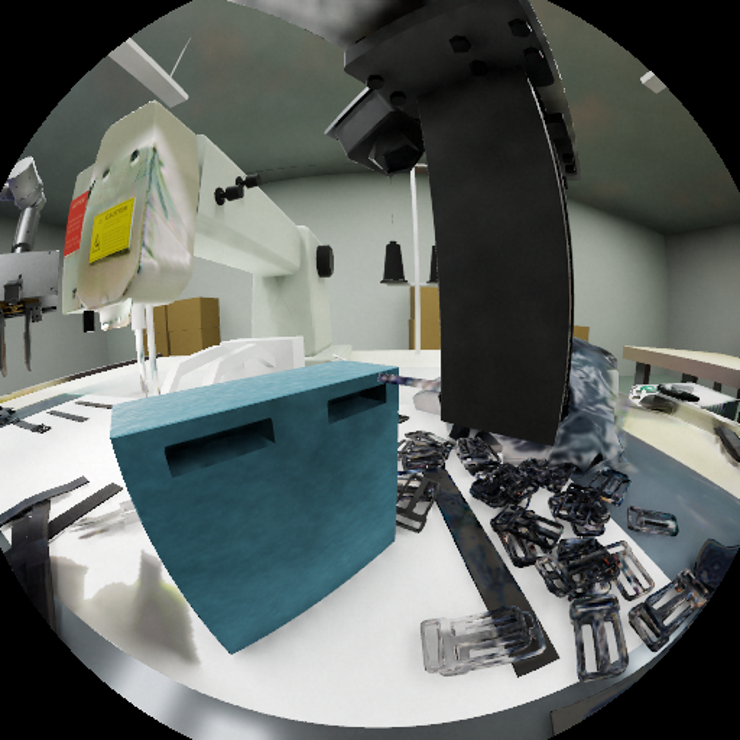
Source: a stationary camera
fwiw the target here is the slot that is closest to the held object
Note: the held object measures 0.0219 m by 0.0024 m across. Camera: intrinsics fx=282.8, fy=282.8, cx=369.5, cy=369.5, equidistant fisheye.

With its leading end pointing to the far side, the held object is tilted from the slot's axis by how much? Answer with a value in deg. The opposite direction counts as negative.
0
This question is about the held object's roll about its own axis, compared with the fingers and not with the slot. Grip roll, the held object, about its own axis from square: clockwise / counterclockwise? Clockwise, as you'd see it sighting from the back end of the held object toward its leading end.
clockwise
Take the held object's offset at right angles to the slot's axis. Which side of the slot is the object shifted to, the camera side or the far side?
The far side, 8 mm.
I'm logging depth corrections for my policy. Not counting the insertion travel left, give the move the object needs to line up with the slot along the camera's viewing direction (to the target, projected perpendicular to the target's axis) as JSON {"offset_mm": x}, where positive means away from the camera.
{"offset_mm": -8}
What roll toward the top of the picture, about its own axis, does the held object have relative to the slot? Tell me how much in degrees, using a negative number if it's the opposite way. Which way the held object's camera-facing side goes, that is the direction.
14
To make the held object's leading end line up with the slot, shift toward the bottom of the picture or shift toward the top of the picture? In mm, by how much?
9 mm down
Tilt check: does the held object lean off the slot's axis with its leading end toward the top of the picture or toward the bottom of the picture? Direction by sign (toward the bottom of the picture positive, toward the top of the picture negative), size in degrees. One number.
0
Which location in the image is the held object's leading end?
x=396, y=379
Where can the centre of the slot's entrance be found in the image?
x=360, y=401
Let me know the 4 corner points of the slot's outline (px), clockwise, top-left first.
x=327, y=400, x=386, y=382, x=386, y=402, x=328, y=424
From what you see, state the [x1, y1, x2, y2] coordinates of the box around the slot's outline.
[327, 382, 386, 424]
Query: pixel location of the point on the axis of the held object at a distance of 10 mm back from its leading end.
x=423, y=383
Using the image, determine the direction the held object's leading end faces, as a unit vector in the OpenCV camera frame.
[-0.76, -0.11, 0.64]
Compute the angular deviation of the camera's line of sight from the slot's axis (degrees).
49
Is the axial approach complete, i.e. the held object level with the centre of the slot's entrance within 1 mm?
no
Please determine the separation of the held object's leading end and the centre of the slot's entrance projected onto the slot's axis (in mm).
6
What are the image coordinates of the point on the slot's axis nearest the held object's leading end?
x=375, y=405
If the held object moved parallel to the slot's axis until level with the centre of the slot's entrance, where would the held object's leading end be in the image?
x=380, y=376
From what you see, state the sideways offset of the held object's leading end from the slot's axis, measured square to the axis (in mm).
12
